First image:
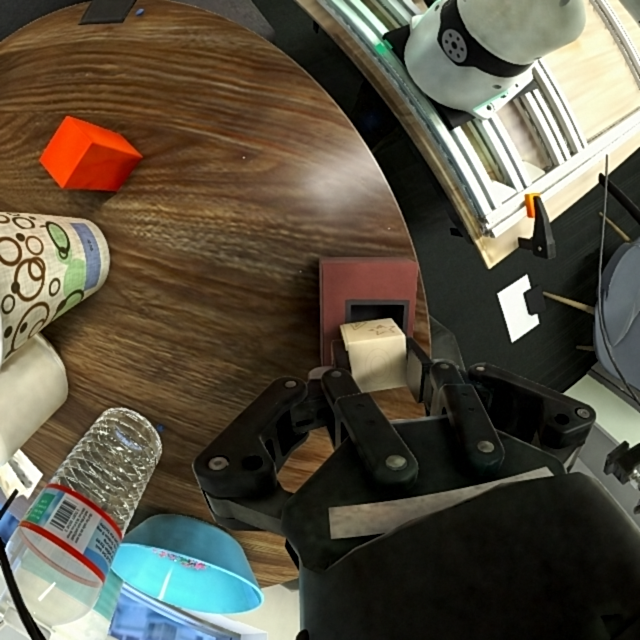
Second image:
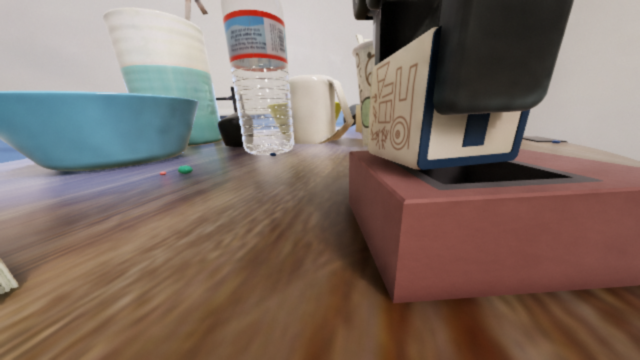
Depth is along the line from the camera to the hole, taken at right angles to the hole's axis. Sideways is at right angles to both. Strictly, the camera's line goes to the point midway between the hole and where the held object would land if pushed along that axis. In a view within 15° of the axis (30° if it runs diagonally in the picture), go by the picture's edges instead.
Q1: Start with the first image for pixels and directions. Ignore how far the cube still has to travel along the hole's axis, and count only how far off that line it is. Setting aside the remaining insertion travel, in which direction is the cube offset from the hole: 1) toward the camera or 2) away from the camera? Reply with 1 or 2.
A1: 2
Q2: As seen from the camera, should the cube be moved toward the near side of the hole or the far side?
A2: near
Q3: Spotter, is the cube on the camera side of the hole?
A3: No
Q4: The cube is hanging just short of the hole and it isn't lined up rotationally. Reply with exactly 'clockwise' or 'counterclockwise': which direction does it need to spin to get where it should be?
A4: clockwise
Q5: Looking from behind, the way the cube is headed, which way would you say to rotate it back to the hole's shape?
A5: Clockwise.
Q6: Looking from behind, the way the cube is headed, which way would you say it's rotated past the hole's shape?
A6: Counterclockwise.
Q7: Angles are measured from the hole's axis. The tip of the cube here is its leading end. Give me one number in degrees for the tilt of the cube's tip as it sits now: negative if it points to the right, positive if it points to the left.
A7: -2°
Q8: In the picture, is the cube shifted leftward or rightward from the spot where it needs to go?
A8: It's shifted leftward.
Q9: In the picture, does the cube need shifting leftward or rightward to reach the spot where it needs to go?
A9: It needs shifting rightward.
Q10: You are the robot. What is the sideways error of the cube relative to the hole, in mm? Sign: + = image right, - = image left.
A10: -8 mm
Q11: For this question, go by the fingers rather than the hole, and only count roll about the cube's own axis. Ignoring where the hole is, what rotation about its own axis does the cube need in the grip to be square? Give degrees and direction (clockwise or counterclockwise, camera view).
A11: 7° clockwise
